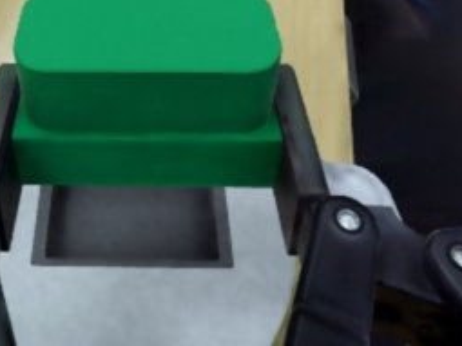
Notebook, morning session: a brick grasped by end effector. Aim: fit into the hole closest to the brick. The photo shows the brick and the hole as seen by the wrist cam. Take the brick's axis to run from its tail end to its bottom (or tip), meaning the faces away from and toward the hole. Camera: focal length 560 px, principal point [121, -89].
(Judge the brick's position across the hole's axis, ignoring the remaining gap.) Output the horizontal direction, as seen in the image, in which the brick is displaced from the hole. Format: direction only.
right

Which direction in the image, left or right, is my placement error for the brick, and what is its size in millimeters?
Right, 6 mm

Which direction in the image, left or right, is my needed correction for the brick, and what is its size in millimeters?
Left, 6 mm

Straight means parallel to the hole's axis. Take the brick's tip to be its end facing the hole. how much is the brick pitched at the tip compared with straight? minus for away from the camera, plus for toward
+9°

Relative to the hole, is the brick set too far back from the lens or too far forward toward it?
Too far forward toward the lens, 15 mm.

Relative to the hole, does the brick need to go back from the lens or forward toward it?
Back from the lens, 15 mm.

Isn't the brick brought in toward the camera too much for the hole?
Yes
